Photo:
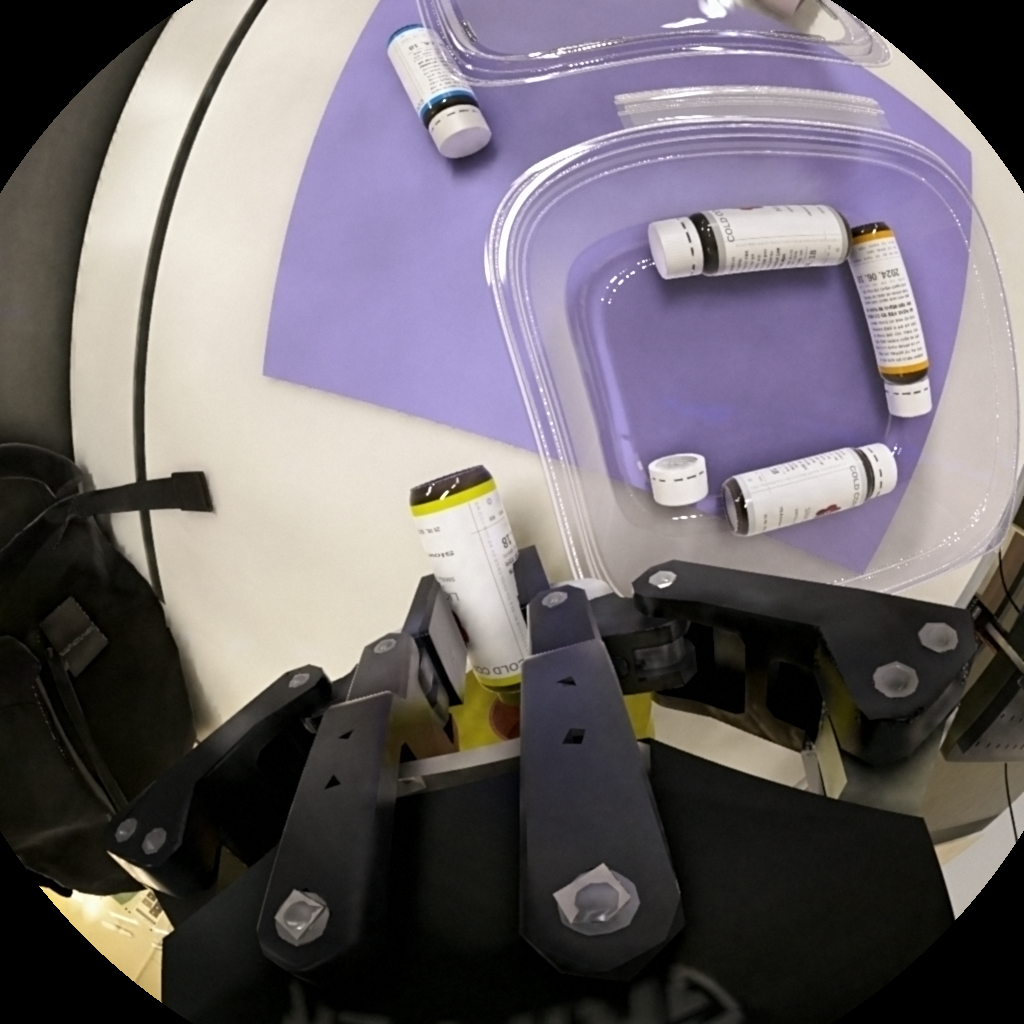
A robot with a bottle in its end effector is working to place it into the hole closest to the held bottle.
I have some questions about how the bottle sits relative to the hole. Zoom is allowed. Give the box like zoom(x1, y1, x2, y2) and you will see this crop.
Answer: zoom(360, 490, 730, 860)
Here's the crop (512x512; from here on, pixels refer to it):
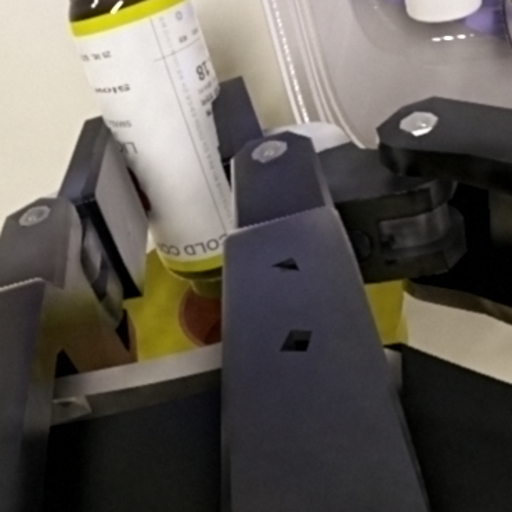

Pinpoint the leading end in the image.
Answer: x=225, y=275

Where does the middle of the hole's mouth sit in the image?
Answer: x=243, y=301

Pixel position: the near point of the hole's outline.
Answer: x=259, y=343

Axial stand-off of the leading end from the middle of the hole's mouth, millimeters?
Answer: 10 mm

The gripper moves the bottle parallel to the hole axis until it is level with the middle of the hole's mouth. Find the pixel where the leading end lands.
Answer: x=236, y=304

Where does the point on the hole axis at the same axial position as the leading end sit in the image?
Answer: x=233, y=272

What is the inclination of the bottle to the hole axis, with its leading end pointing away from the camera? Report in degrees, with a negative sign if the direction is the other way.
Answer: -7.6

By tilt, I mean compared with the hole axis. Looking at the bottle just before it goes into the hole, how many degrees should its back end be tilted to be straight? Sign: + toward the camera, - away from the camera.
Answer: +7.6°

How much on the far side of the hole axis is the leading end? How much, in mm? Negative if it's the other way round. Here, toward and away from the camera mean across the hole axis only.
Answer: 0

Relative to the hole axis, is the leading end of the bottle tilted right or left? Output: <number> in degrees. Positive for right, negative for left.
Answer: +0.9

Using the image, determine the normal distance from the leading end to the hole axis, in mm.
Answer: 2 mm
